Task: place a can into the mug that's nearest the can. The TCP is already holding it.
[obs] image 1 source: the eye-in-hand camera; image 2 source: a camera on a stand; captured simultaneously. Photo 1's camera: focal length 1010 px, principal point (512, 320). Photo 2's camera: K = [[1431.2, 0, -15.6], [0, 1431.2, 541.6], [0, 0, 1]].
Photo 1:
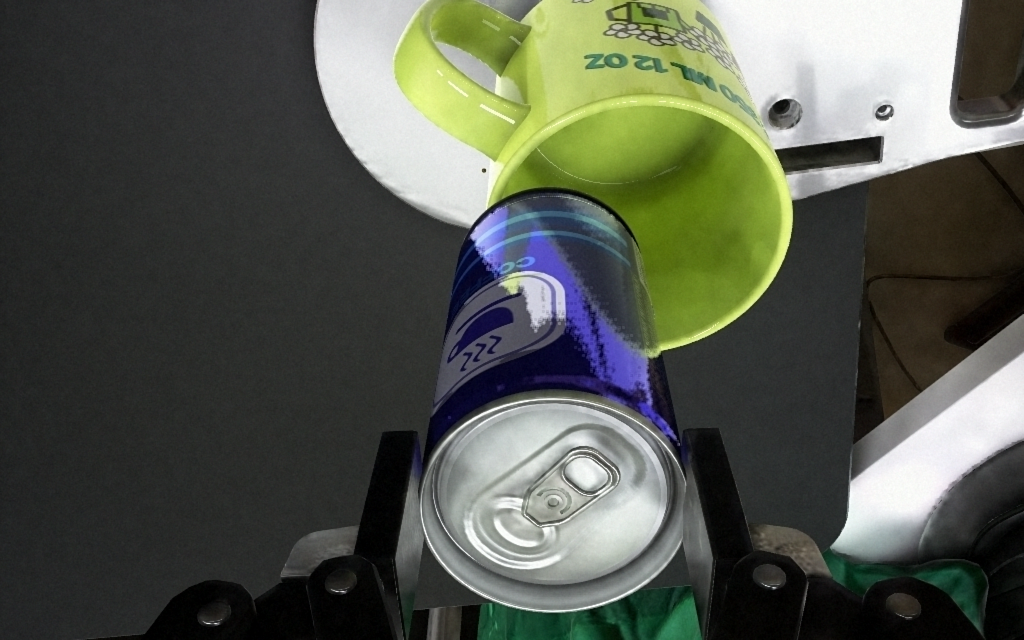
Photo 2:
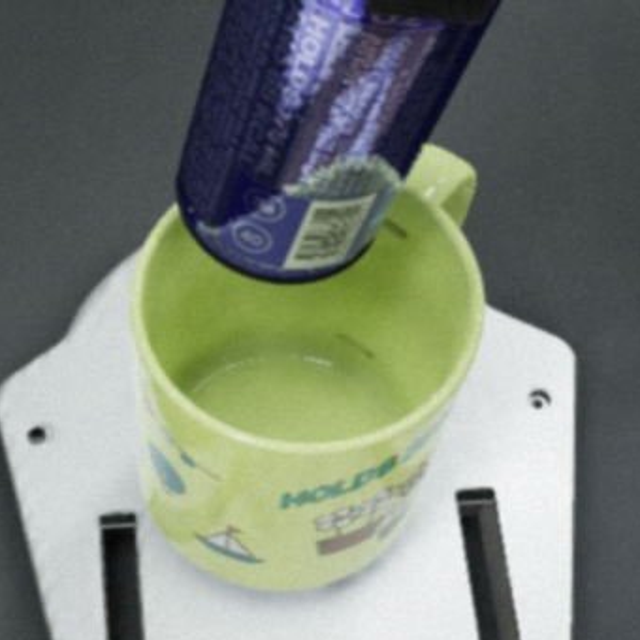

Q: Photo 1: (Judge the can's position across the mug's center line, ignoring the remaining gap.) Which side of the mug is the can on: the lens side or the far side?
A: the far side
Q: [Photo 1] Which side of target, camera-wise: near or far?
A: Far.
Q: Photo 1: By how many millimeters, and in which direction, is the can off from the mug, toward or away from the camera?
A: 5.1 mm away from the camera
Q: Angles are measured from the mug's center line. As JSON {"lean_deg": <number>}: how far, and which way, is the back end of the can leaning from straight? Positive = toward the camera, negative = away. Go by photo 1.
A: {"lean_deg": 10}
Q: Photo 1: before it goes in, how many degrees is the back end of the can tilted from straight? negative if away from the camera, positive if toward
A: +10°
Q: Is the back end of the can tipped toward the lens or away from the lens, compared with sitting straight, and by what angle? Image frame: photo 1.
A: Toward the lens, 10°
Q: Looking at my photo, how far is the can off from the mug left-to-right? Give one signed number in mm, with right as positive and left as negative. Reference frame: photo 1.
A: -25.4 mm
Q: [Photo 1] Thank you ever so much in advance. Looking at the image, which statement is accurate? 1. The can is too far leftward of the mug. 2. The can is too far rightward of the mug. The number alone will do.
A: 1
